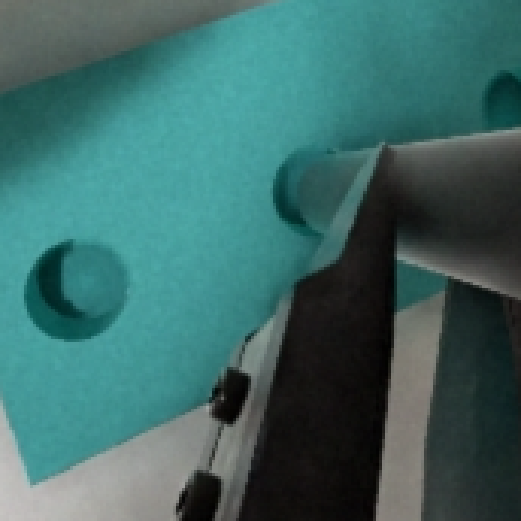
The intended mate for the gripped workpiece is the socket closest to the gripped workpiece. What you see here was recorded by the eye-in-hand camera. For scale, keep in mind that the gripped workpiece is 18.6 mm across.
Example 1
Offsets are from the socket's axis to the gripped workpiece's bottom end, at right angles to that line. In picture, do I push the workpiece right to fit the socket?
No

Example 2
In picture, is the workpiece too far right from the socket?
Yes

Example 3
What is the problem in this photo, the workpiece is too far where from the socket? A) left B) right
B

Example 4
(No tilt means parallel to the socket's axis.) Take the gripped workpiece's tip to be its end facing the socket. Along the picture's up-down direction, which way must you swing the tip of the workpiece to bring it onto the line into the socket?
Upward

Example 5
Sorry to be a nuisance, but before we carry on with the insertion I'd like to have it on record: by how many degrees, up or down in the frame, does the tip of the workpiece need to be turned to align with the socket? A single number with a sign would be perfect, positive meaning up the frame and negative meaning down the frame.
+7.4°
